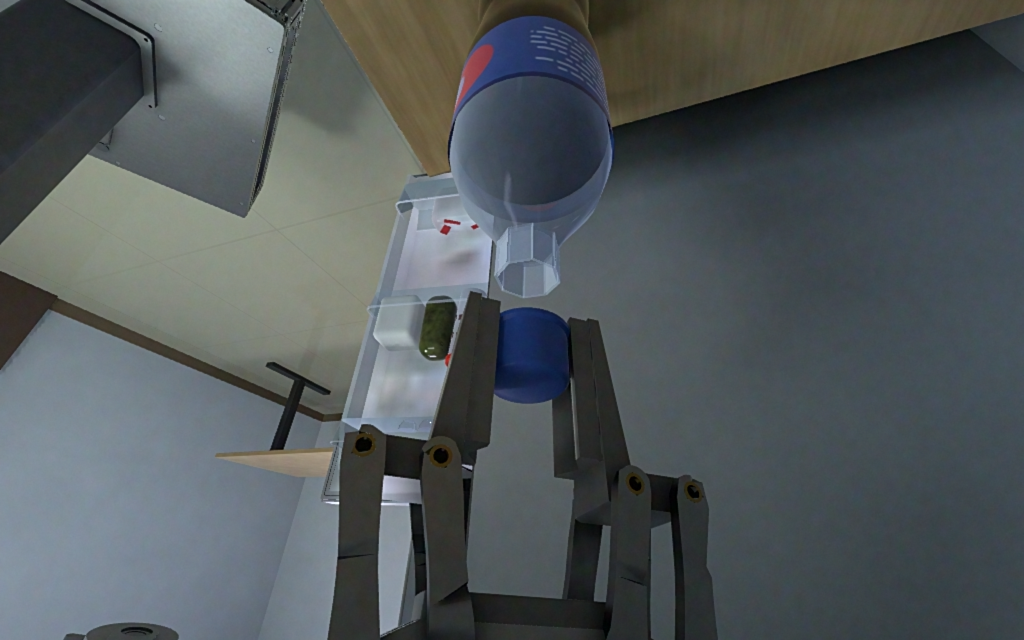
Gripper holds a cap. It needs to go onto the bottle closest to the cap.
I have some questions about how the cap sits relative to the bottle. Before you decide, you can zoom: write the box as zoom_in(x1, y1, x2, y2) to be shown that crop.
zoom_in(420, 210, 660, 450)
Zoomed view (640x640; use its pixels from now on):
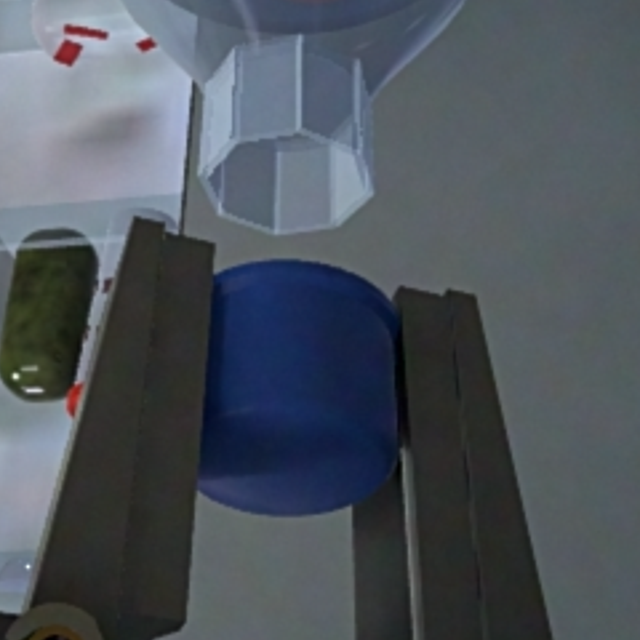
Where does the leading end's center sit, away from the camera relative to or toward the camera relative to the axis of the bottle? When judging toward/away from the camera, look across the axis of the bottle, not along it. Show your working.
Leading end at [286, 334], bottle at [287, 185]
Gap along the axis ≈ 24.6 mm
Pushed straight on, it lands at [288, 200]
Its miss has a component of 14.9 px away from the camera
Scale that way ≈ 3.79 px/mm
Offset = 14.9 / 3.79 = 3.9 mm
Answer: away
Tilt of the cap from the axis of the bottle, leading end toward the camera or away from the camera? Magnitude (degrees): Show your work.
If it were straight, the cap would be seen about 61° from end-on
It's seen about 53° from end-on
Its back end leans 61 - 53 = 8° toward the camera, so its leading end points away from the camera
Answer: away, 8°
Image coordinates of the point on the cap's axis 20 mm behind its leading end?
[284, 451]
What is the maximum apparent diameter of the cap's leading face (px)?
229 px
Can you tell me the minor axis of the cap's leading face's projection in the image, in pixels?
137 px
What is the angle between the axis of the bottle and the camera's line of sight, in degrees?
53°
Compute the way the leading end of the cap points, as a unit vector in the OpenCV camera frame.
[0.04, -0.78, 0.63]
